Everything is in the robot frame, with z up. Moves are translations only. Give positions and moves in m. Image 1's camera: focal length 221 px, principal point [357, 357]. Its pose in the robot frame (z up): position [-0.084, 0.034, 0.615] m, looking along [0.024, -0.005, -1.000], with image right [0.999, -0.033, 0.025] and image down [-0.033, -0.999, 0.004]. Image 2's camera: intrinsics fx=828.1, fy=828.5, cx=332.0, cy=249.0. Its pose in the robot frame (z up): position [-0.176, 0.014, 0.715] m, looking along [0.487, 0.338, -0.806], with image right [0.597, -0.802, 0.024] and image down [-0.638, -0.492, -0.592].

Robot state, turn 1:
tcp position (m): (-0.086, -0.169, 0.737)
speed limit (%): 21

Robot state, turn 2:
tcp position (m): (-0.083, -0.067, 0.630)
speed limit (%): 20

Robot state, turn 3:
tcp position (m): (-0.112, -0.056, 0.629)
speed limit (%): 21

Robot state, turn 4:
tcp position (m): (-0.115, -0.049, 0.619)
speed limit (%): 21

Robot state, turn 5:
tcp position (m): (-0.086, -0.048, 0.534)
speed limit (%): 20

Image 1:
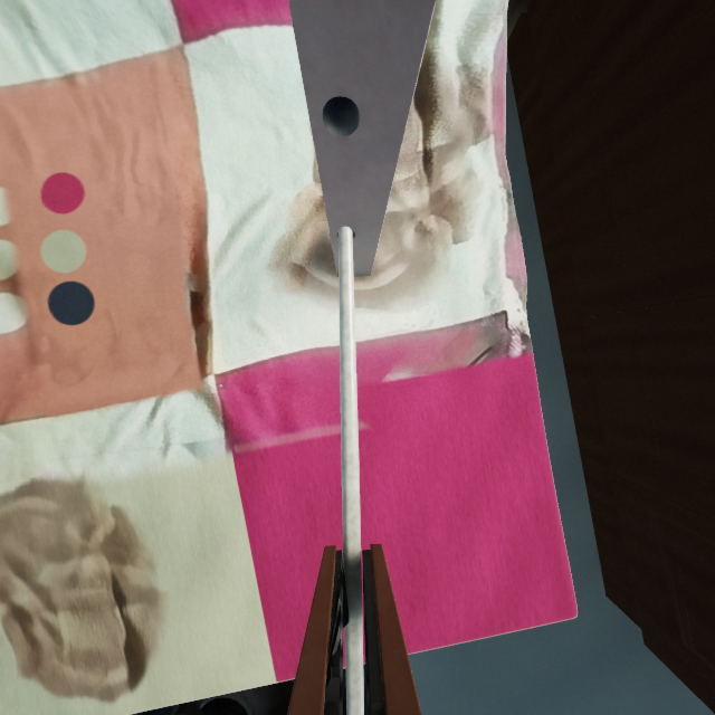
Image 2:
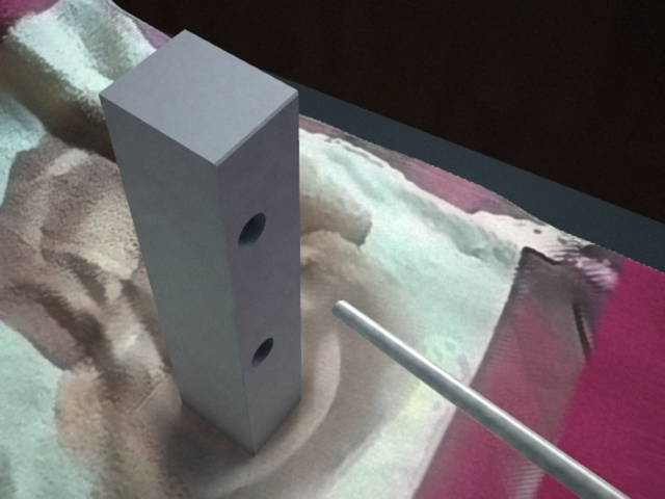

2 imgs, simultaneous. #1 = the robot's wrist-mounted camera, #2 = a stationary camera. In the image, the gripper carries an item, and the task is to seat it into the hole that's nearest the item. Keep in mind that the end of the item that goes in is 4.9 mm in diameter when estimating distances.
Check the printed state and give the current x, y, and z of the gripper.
(-0.086, -0.048, 0.534)

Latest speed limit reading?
20%

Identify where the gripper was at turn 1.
(-0.086, -0.169, 0.737)
